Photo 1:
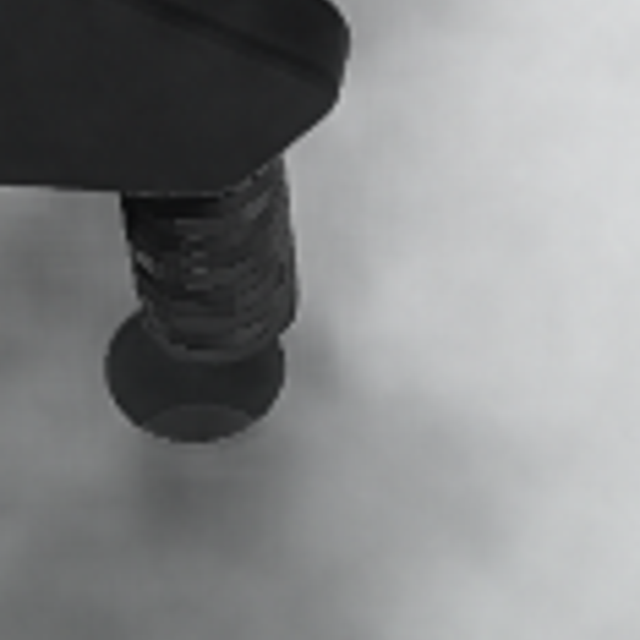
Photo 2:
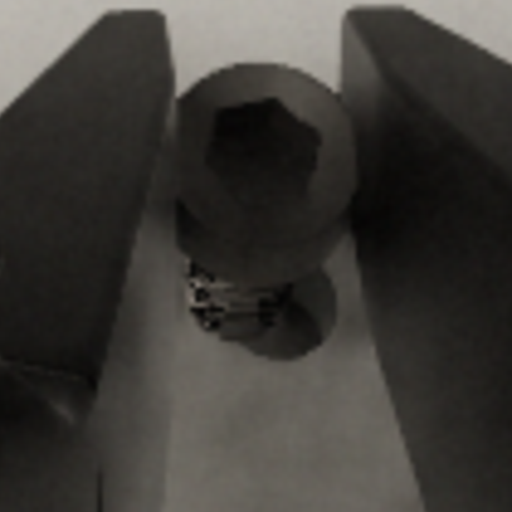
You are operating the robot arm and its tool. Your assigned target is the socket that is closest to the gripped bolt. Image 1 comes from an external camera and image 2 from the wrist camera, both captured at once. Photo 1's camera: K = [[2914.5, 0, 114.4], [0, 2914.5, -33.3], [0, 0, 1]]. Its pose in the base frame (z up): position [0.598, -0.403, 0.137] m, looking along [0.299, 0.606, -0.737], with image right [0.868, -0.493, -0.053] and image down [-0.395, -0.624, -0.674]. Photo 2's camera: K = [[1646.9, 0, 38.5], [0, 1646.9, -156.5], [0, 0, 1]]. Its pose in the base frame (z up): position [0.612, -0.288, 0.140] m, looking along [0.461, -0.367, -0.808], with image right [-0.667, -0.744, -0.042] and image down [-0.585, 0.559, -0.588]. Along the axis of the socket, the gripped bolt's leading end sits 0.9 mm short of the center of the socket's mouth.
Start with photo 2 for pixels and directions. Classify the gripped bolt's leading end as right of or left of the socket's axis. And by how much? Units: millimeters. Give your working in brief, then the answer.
Lower end at (235,289), socket at (278,301)
Gap along the axis ≈ 0.9 mm
Pushed straight in, it lands at (234,293)
Its miss has a component of 44.5 px left
Scale that way ≈ 13.05 px/mm
Offset = 44.5 / 13.05 = 3.4 mm
=> left, 3.4 mm
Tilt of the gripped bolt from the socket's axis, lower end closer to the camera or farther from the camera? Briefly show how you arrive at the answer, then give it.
If it were straight, the gripped bolt would be seen about 21° from end-on
It's seen about 18° from end-on
Its back end leans 21 - 18 = 3° closer to the camera, so its lower end points farther from the camera
=> farther
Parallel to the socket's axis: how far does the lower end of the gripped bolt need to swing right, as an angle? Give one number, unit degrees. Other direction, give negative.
1
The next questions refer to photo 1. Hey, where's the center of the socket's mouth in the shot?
(195,365)
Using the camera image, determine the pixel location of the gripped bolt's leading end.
(219,303)
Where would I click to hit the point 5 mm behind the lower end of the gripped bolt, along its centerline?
(211,243)
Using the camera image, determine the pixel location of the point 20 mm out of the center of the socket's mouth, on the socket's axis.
(180,111)
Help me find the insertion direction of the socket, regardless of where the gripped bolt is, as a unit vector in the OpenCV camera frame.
[0.05, 0.67, 0.74]
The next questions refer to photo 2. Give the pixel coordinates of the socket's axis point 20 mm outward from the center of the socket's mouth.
(300,194)
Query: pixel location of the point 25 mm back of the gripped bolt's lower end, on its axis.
(259,169)
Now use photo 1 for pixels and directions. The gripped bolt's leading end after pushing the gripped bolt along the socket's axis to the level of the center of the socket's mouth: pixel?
(220,313)
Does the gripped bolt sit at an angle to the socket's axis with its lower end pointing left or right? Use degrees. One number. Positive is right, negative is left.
3
